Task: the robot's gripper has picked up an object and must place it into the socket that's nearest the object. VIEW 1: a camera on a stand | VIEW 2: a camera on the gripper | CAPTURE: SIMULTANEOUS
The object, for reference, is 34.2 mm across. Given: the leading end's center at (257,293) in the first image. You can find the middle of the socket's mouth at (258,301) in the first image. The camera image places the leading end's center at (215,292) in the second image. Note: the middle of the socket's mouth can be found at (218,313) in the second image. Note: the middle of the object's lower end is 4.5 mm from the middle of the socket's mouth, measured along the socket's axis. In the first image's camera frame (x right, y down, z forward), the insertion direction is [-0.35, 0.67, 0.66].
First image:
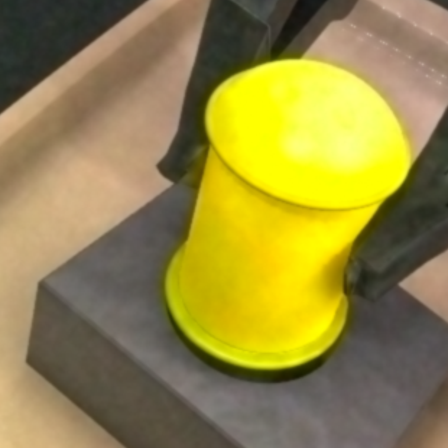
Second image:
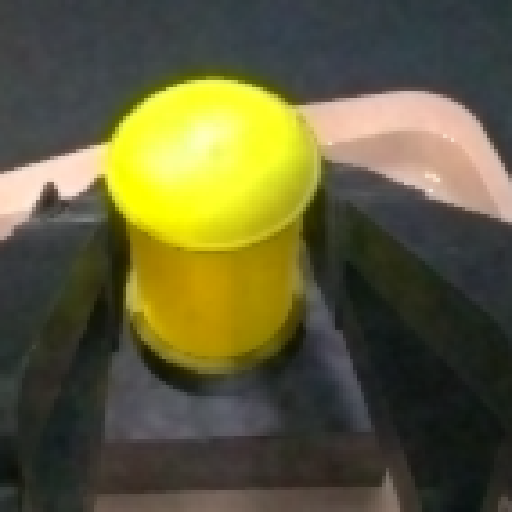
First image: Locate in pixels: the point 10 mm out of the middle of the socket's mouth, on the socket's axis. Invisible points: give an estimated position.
(271,270)
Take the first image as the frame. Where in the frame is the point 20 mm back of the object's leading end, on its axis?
(281,221)
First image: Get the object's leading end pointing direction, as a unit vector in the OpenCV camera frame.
[-0.30, 0.72, 0.63]
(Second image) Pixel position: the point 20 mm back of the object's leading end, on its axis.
(214,235)
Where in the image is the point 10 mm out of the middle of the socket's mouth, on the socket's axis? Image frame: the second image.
(213,286)
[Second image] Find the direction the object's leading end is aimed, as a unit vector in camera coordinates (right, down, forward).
[0.05, 0.57, 0.82]
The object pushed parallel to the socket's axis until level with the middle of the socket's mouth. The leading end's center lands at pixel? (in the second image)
(218,304)
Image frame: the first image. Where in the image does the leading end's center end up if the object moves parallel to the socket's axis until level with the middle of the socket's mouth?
(251,307)
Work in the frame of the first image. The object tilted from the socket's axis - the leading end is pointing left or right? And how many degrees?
4 degrees right
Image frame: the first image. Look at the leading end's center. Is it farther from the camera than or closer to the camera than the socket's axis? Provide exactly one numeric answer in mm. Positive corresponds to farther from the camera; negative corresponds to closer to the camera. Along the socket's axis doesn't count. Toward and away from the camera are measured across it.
-1.9
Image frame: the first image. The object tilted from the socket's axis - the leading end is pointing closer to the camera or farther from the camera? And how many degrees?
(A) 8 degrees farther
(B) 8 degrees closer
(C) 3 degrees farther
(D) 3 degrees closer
D
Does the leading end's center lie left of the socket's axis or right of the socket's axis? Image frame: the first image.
Left
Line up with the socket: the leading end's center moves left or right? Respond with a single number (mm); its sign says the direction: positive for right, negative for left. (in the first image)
0.6
